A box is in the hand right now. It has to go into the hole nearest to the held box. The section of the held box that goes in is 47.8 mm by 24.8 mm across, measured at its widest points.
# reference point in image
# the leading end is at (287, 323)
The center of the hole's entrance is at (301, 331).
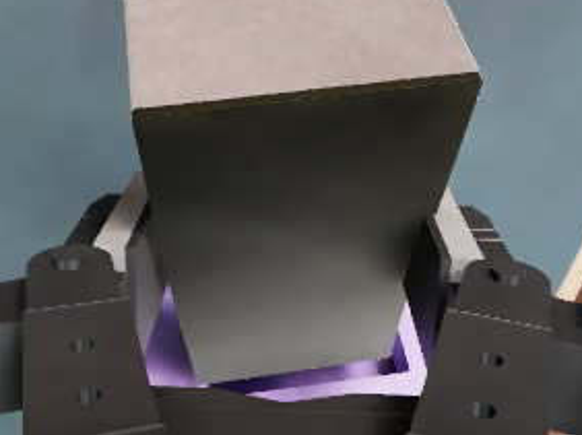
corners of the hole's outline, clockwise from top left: (198, 294), (386, 270), (410, 371), (206, 399)
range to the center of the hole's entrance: 20.8 cm
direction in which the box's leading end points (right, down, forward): [0.00, 0.60, 0.80]
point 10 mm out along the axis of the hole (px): (301, 316)
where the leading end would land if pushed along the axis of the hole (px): (287, 325)
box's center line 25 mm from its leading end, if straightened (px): (286, 282)
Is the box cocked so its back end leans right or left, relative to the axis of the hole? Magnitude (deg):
1 degree right
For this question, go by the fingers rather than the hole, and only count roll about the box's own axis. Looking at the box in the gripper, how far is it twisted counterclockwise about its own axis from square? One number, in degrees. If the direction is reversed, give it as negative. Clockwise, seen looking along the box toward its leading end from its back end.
10
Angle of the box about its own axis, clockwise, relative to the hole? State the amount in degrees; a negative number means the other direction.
-1
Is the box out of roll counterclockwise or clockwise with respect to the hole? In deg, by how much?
1 degree counterclockwise
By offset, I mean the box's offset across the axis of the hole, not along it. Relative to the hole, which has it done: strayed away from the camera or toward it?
away
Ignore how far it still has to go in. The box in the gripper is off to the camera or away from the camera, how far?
Away from the camera, 1.7 mm.
